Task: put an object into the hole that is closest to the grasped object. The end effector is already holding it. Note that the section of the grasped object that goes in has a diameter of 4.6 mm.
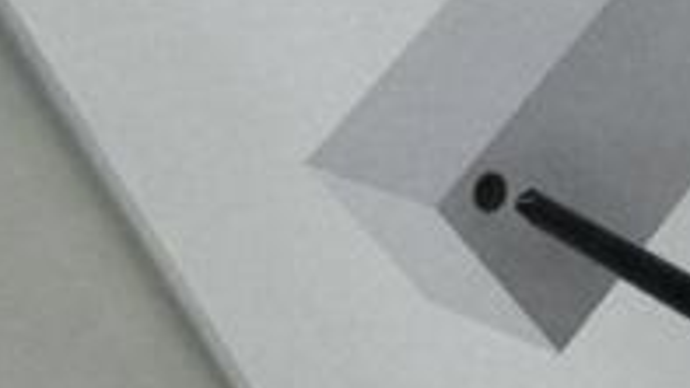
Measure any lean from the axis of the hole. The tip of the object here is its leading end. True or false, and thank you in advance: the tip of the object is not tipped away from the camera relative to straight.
False
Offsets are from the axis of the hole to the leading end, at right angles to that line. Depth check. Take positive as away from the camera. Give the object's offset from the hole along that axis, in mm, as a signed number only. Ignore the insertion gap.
-3.2
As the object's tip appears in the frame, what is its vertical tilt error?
Tip tilted up
